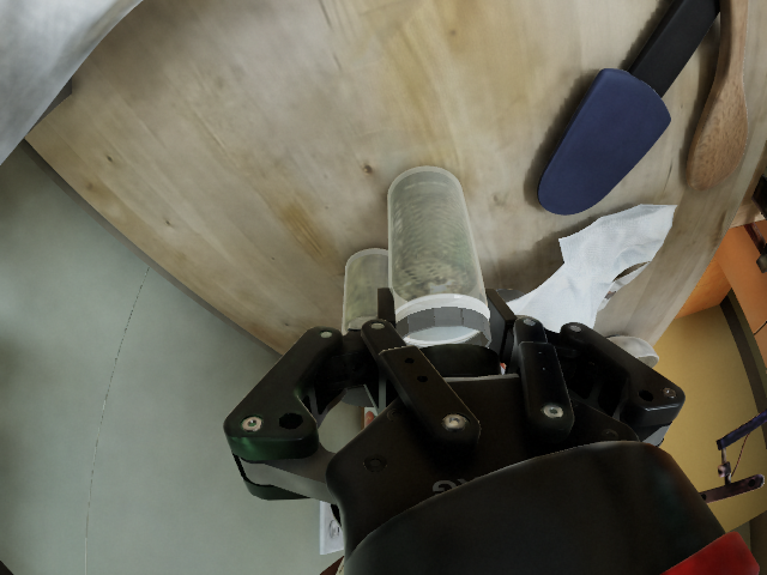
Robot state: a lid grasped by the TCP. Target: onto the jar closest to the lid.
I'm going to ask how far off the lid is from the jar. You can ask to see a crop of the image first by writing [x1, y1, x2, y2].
[360, 240, 570, 450]
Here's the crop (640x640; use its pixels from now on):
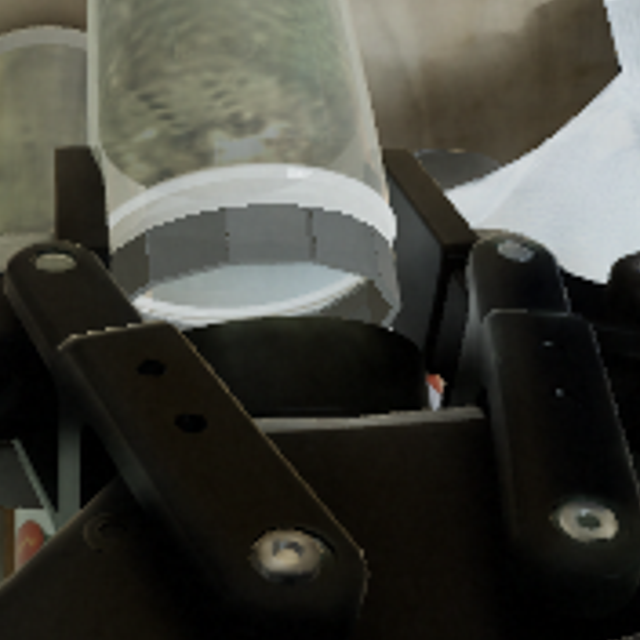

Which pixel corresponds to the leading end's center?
(254, 390)

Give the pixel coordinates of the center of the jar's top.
(250, 329)

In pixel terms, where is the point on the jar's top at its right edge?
(398, 311)

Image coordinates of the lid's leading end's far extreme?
(260, 445)

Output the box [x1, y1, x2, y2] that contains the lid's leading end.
[82, 314, 424, 447]

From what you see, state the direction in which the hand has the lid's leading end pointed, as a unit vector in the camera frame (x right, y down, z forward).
[-0.01, -0.81, 0.58]

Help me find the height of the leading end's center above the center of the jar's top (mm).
8.2 mm

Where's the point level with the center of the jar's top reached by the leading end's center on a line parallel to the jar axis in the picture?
(249, 339)

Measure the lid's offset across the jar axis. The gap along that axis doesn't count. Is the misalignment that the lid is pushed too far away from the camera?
Yes

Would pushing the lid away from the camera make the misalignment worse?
Yes

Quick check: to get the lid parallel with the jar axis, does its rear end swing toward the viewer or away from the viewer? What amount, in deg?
away, 1°

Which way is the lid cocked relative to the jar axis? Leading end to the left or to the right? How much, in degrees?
0°
